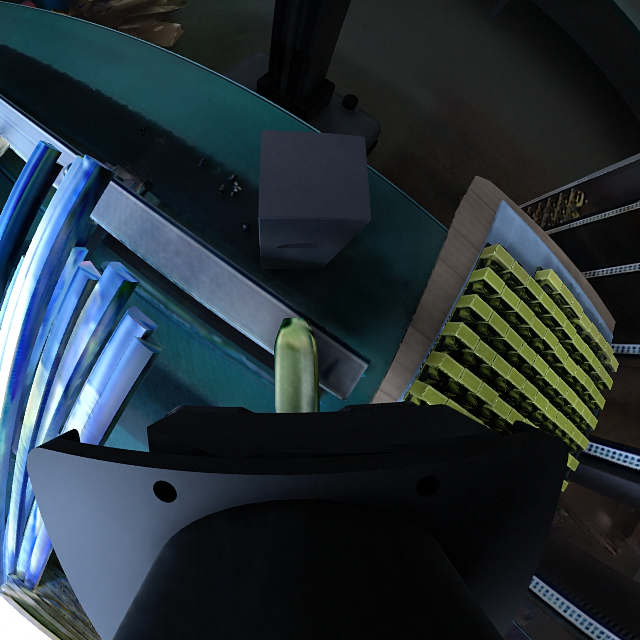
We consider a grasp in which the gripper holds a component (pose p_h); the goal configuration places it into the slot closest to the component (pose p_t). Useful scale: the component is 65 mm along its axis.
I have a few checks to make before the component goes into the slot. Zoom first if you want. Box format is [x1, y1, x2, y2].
[140, 190, 400, 450]
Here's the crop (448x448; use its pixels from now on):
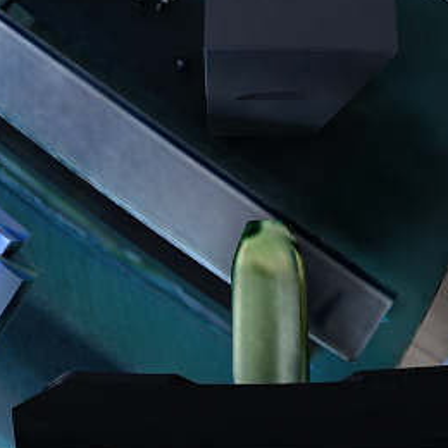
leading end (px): (268, 220)
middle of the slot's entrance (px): (280, 96)
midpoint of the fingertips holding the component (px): (271, 426)
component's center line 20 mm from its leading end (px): (269, 297)
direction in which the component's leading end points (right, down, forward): [-0.01, -0.99, 0.10]
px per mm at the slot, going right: 3.6
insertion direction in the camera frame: [-0.02, -1.00, 0.02]
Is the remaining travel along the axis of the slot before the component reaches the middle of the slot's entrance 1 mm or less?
no
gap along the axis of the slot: 34.3 mm
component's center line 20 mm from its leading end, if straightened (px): (270, 297)
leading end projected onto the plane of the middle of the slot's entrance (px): (266, 91)
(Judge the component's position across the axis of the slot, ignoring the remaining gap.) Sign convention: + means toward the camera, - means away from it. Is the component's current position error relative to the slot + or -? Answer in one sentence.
The error is +.
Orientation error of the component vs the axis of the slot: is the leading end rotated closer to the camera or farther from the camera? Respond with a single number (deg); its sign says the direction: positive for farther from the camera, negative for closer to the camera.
4.7
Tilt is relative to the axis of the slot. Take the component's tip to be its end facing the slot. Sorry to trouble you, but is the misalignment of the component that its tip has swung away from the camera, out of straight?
Yes
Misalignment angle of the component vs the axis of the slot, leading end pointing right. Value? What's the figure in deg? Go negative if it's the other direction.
0.8
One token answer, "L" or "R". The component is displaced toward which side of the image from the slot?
L
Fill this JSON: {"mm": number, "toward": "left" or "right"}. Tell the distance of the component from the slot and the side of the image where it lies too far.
{"mm": 3.8, "toward": "left"}
